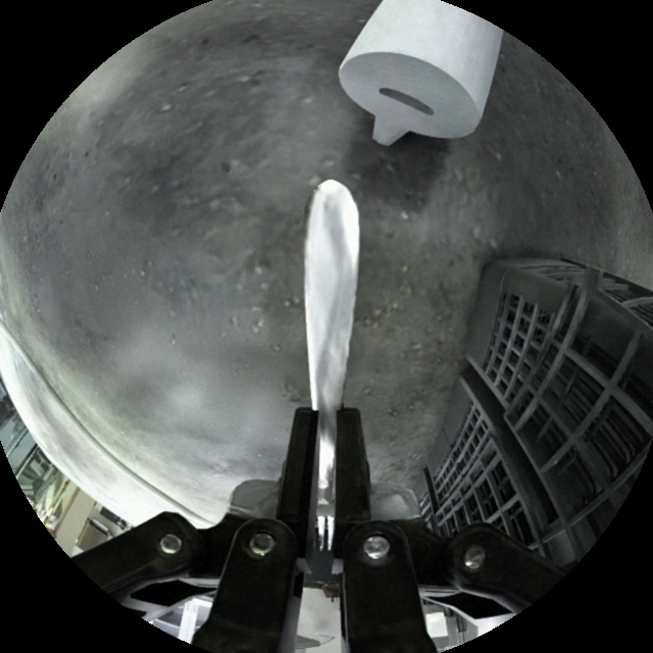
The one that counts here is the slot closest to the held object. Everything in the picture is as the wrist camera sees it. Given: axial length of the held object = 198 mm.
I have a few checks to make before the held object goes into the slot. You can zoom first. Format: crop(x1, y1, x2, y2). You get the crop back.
crop(170, 0, 540, 370)
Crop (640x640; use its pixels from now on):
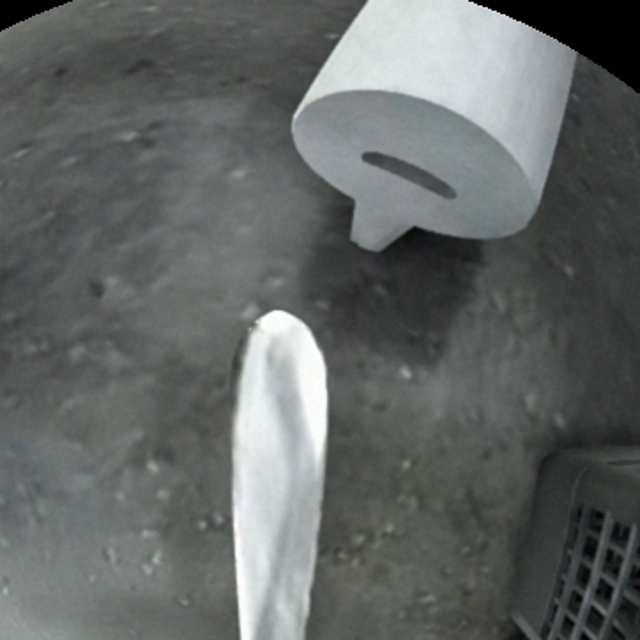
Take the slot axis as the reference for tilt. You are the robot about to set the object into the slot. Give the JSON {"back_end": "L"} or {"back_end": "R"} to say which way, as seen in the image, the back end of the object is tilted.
{"back_end": "R"}
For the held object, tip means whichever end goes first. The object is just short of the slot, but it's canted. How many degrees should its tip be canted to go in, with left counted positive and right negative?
-20°
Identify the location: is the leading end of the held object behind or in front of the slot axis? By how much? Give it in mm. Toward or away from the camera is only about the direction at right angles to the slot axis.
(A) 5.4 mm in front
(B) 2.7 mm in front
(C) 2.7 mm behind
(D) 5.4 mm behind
B
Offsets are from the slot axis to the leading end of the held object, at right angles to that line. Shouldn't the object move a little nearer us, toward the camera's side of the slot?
No
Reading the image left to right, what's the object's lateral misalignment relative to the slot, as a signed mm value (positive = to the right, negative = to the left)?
-8.3 mm
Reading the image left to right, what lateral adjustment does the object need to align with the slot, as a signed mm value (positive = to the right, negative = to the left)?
+8.3 mm
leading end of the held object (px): [279, 313]
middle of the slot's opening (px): [411, 173]
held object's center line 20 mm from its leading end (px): [276, 468]
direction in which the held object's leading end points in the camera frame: [0.01, -0.90, -0.43]
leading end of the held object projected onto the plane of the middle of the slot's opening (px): [357, 140]
